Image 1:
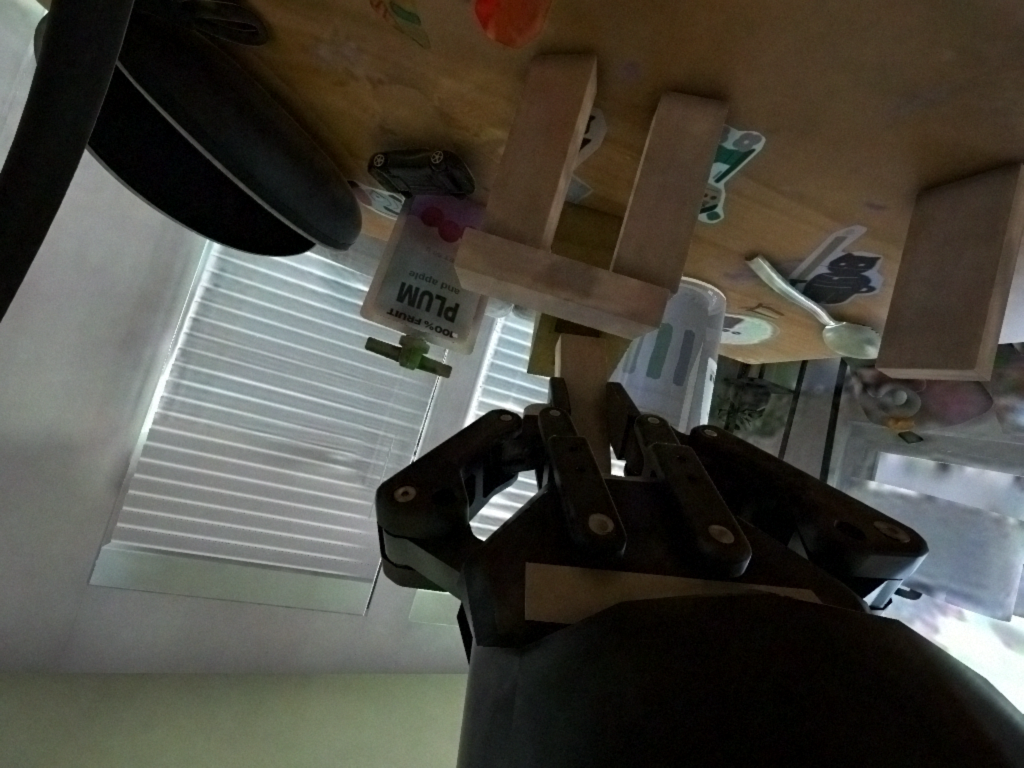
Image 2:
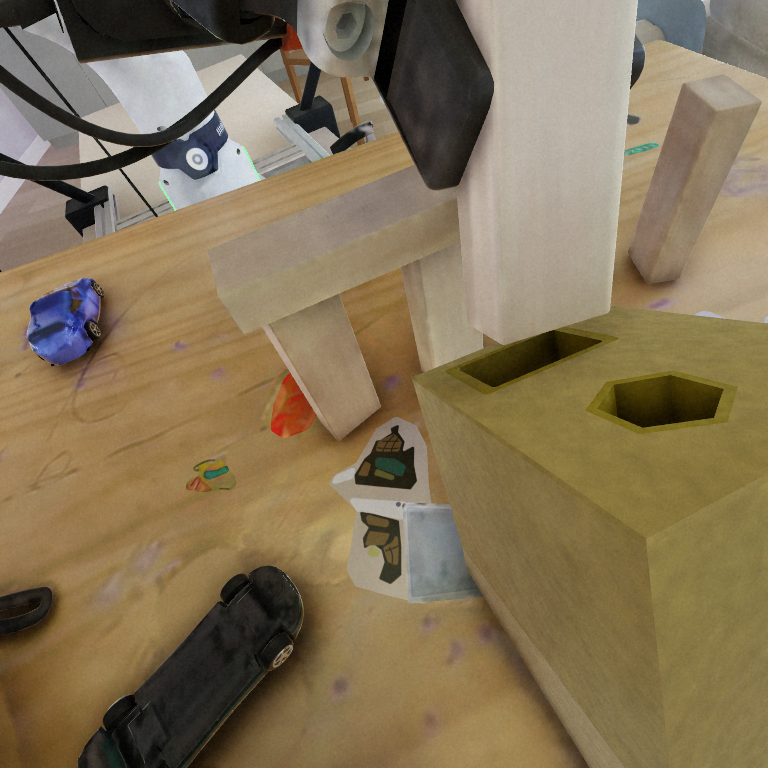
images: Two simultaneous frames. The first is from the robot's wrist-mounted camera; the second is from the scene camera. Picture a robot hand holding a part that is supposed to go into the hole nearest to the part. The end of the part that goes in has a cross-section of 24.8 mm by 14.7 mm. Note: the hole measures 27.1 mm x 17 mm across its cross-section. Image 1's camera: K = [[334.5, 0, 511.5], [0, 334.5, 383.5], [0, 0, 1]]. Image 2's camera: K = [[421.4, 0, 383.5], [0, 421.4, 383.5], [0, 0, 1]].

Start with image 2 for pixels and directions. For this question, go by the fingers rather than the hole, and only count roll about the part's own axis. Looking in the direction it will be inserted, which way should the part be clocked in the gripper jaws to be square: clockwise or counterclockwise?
Counterclockwise
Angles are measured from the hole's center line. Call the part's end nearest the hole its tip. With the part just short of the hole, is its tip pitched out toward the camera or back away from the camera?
Back away from the camera
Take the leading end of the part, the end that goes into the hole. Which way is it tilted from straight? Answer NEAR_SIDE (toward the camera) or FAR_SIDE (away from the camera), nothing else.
FAR_SIDE
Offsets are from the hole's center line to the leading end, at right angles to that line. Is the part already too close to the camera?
Yes
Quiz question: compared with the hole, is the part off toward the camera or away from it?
Toward it
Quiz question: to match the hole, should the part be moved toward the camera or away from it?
Away from it
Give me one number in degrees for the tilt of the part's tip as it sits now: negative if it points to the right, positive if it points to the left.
+9°
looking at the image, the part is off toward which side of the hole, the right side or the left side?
the right side
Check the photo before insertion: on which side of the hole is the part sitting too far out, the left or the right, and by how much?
The right, 3.3 mm
